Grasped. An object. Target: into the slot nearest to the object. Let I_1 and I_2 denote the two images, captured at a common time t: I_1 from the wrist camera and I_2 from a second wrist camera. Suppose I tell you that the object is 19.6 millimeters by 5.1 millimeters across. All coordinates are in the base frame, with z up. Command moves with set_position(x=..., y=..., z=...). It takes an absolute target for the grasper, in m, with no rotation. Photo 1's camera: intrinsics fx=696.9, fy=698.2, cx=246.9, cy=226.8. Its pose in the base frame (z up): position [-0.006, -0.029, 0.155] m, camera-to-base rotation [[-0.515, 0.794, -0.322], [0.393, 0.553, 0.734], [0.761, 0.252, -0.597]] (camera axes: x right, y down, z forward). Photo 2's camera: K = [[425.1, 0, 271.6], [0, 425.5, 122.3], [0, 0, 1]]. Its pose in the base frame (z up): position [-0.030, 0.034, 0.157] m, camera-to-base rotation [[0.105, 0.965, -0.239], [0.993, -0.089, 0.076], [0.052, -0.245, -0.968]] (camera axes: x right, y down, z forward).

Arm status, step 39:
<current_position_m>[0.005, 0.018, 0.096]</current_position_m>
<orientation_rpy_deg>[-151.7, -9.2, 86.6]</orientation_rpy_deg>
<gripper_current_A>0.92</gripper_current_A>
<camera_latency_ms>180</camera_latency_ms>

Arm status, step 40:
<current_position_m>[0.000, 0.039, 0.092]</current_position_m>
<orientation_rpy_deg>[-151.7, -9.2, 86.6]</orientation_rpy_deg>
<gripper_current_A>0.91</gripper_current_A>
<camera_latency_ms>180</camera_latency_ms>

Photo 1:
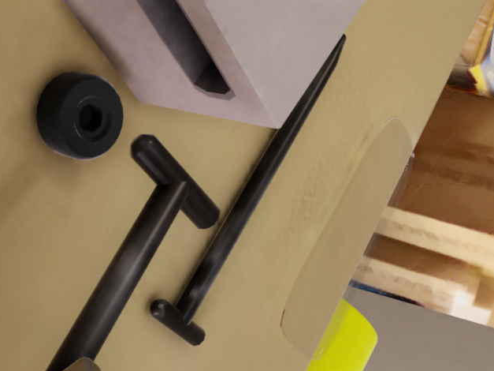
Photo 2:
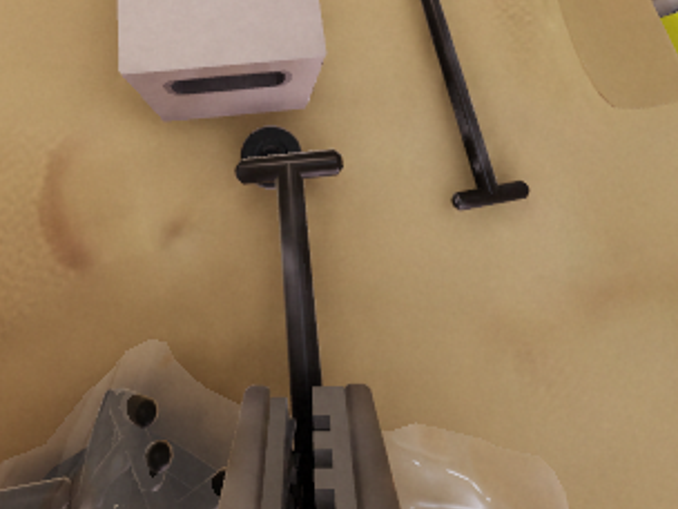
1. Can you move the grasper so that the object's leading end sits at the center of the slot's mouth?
set_position(x=-0.017, y=0.029, z=0.085)
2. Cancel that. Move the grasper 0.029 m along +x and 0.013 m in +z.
set_position(x=0.029, y=0.039, z=0.105)
